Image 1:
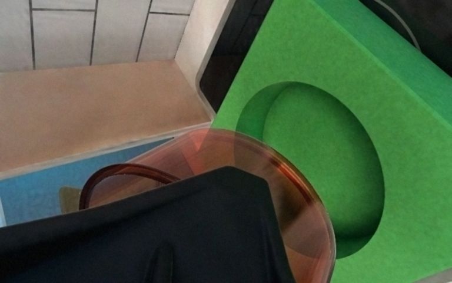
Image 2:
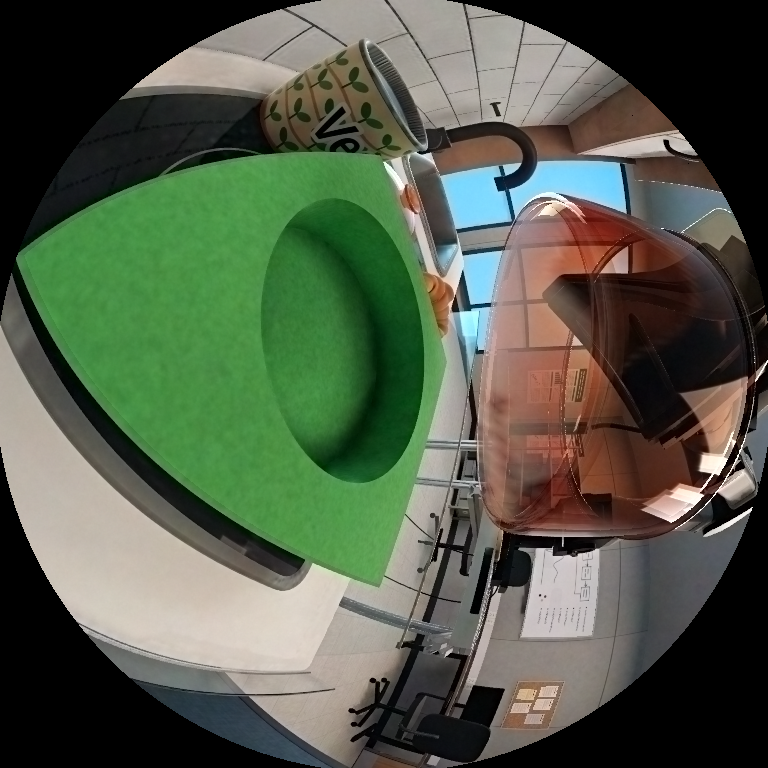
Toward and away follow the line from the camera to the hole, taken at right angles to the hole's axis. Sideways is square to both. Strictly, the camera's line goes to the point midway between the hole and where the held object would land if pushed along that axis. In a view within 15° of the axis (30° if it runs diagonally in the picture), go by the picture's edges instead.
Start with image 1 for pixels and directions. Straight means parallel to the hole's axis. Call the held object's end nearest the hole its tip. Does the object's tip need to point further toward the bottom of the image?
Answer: Yes
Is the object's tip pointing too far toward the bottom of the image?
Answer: No
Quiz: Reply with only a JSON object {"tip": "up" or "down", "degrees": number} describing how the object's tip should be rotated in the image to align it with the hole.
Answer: {"tip": "down", "degrees": 16}
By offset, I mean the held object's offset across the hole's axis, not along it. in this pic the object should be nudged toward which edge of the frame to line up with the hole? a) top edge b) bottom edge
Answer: a
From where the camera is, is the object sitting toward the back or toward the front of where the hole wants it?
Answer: back
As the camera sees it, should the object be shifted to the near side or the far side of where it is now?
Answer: the near side
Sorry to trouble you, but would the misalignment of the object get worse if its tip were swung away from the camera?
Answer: Yes
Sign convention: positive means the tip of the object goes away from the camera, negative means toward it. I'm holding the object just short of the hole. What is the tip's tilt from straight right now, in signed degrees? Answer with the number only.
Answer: 11
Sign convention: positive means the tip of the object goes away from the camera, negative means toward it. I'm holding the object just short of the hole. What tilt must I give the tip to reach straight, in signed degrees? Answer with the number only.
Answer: -11
